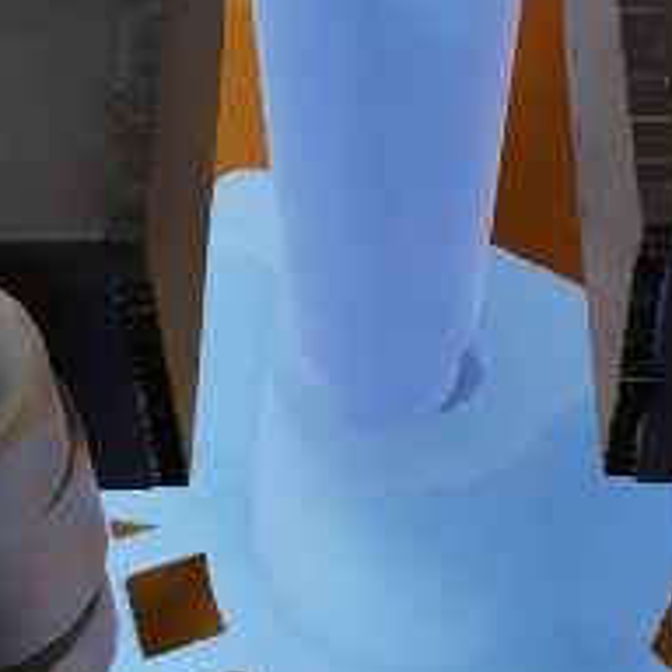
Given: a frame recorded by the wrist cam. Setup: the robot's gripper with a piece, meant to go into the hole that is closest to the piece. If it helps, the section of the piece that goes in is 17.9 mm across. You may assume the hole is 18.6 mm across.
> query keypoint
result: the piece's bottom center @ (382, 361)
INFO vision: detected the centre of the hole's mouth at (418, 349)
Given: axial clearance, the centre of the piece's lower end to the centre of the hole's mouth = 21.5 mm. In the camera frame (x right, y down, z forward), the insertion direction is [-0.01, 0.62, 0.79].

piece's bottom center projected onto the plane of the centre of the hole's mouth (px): (385, 440)
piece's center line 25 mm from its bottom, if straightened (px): (378, 254)

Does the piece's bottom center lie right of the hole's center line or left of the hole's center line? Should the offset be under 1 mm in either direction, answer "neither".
left

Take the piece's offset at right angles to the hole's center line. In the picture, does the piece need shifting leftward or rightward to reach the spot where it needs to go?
It needs shifting rightward.
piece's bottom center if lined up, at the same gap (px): (417, 266)
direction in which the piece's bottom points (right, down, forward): [-0.03, 0.51, 0.86]

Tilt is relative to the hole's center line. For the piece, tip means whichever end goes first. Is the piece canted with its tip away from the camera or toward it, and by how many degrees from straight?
Tip away from the camera, 8°

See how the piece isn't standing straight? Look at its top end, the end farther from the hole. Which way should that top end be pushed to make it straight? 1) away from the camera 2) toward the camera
1
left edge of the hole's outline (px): (346, 351)
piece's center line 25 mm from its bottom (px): (383, 282)

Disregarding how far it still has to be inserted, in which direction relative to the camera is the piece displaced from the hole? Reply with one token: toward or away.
toward

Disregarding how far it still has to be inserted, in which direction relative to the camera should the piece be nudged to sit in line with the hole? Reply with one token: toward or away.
away

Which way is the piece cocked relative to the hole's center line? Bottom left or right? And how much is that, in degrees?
1° left
